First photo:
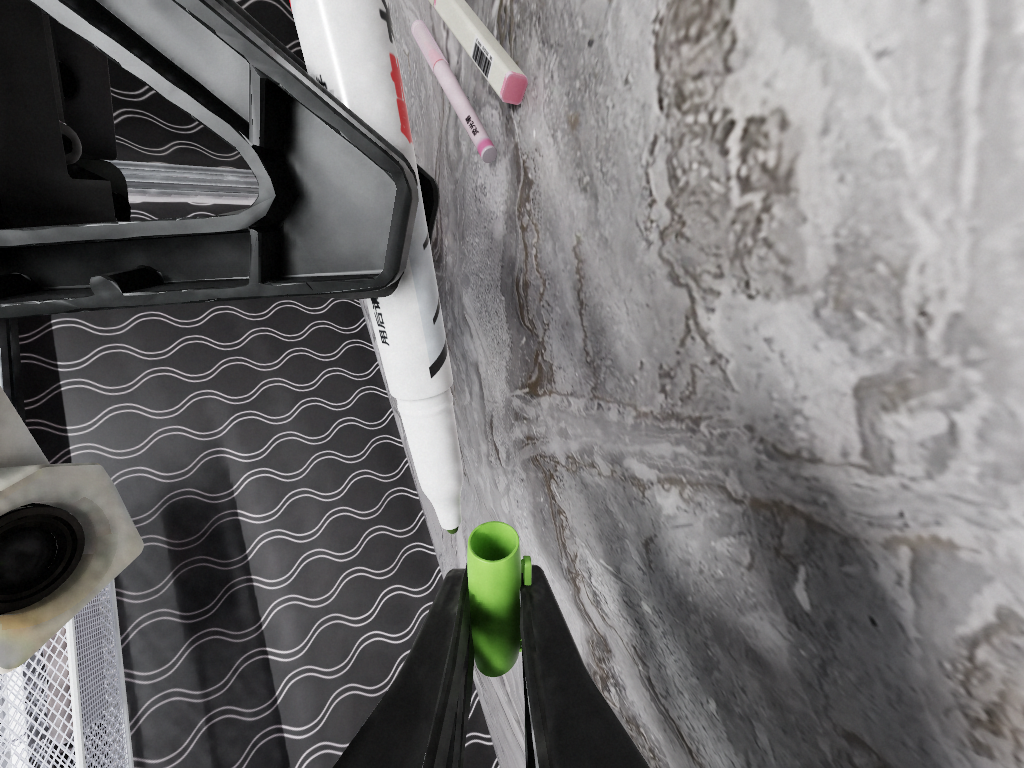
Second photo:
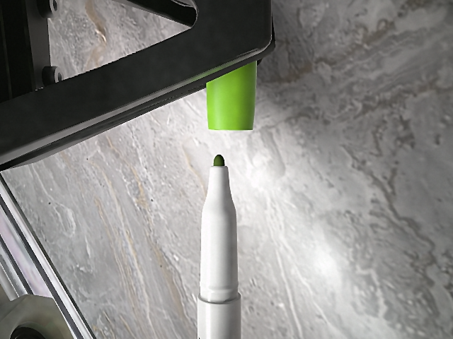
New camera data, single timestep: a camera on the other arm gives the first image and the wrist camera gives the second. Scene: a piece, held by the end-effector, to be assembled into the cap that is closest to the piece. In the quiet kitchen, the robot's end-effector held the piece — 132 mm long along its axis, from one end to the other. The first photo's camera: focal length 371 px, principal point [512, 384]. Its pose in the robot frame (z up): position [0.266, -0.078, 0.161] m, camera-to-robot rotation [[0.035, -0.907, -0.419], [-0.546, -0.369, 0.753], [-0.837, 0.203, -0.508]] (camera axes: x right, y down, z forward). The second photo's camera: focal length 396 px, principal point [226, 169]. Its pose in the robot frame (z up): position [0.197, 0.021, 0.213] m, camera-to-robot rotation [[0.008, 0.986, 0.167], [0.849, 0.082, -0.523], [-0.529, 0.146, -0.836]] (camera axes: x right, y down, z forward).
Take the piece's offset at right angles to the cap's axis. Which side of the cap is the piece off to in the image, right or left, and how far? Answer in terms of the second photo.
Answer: Left, 2.6 mm
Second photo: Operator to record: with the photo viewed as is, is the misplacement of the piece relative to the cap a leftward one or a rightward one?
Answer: Leftward
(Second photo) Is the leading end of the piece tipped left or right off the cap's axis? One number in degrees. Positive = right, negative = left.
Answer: -1
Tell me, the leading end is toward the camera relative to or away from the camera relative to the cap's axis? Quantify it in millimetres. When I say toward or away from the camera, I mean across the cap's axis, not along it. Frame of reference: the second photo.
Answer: 7.8 mm toward
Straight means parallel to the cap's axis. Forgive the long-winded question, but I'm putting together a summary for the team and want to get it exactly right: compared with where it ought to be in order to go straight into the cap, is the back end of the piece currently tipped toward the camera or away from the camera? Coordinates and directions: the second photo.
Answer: Toward
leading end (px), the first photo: [453, 532]
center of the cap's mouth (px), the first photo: [493, 540]
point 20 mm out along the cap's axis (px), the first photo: [491, 464]
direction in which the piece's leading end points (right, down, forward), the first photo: [0.09, 0.90, 0.43]
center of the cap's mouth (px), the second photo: [230, 129]
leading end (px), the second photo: [219, 154]
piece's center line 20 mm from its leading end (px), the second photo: [219, 242]
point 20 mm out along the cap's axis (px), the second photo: [229, 209]
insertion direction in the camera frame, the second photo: [0.01, -0.99, -0.13]
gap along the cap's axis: 5.3 mm
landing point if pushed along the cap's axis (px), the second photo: [219, 130]
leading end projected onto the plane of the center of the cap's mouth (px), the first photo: [455, 551]
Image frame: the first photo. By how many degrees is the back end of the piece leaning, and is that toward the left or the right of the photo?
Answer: 5°, toward the left.
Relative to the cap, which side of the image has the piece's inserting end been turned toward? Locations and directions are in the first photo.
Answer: Right
